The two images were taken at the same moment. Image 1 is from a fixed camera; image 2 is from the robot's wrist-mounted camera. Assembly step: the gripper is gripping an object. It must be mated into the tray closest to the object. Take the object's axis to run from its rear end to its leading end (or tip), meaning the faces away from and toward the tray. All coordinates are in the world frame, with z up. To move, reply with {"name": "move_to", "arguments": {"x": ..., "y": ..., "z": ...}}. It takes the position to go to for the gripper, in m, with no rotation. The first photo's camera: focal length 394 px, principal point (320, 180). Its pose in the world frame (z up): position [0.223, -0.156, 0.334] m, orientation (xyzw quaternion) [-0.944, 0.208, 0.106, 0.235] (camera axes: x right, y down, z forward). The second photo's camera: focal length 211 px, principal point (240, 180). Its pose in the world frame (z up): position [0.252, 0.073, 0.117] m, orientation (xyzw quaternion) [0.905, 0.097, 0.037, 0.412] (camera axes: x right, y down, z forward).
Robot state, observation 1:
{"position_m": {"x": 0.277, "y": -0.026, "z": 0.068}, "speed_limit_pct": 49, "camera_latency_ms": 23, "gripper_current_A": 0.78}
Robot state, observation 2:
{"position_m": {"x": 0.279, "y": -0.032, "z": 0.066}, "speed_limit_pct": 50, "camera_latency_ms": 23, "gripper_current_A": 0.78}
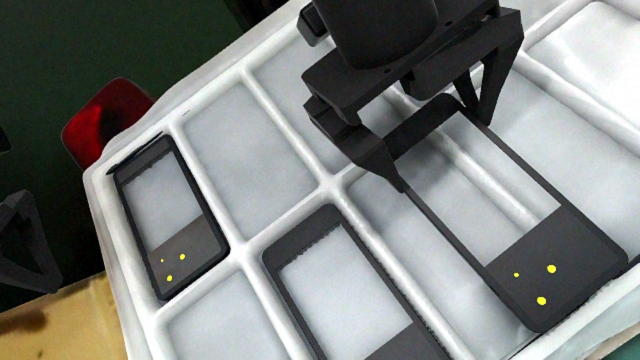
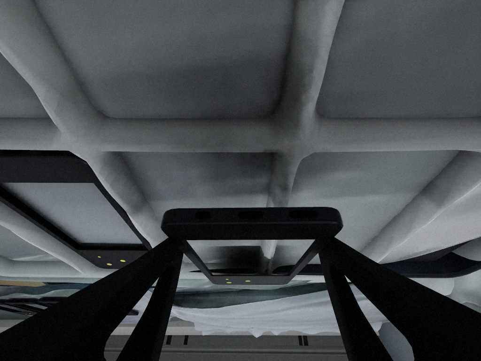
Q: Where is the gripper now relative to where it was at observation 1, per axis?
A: {"x": 0.002, "y": -0.006, "z": -0.002}
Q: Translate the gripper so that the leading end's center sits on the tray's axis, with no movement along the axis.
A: {"name": "move_to", "arguments": {"x": 0.249, "y": -0.036, "z": 0.066}}
